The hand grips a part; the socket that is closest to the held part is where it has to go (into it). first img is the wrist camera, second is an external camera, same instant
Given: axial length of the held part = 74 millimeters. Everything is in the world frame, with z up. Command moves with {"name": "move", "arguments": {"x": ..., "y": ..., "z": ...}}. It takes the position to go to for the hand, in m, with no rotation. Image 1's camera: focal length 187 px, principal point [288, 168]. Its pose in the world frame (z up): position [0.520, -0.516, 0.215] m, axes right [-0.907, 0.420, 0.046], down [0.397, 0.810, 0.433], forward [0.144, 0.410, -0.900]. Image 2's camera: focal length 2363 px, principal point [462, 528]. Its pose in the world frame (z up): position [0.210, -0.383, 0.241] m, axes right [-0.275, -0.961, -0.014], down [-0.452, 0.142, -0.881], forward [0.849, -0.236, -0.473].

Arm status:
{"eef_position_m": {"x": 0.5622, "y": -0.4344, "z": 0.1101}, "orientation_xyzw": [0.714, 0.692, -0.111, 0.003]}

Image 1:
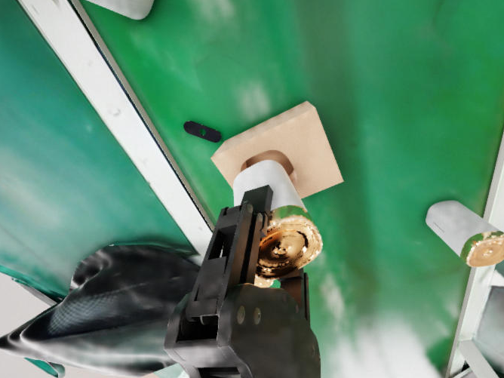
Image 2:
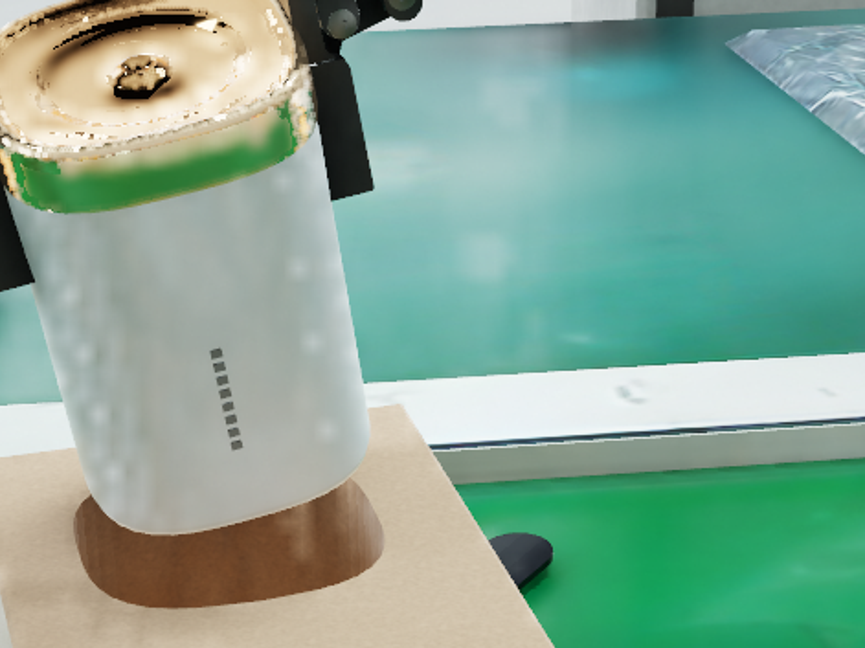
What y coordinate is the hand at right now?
-0.4344 m
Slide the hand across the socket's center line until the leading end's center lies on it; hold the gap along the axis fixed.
{"name": "move", "arguments": {"x": 0.5575, "y": -0.4333, "z": 0.1101}}
